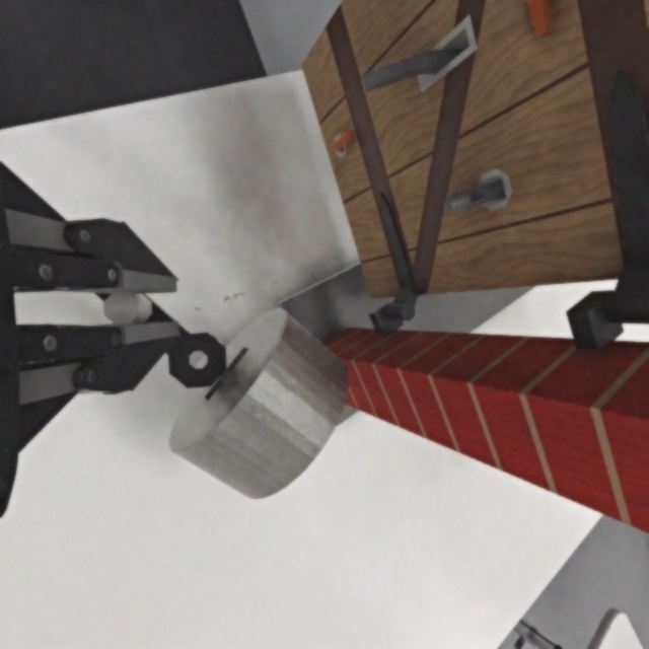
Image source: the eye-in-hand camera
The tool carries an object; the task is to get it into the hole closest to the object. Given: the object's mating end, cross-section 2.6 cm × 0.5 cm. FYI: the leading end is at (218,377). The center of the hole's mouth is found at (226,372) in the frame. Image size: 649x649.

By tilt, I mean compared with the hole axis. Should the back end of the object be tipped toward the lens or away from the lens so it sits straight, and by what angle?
Toward the lens, 9.7°
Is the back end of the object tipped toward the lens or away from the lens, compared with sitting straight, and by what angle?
Away from the lens, 9.7°
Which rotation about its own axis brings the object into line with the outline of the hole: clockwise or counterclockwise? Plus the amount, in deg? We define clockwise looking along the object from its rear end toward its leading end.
Counterclockwise, 10.7 degrees
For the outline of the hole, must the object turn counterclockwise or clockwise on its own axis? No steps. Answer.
Counterclockwise
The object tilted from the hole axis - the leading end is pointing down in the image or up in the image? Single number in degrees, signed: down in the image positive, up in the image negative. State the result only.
4.1
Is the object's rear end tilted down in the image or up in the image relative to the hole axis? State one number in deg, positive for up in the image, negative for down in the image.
4.1
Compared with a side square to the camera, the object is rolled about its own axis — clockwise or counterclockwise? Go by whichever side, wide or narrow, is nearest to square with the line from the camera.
Clockwise
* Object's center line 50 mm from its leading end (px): (136,306)
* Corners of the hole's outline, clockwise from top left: (243,347), (249,348), (207,401), (204,397)
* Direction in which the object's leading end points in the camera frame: [0.71, 0.68, 0.18]
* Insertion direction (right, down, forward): [0.69, 0.63, 0.36]
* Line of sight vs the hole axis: 75.8 degrees
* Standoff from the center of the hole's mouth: 1.9 mm
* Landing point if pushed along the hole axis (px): (222,379)
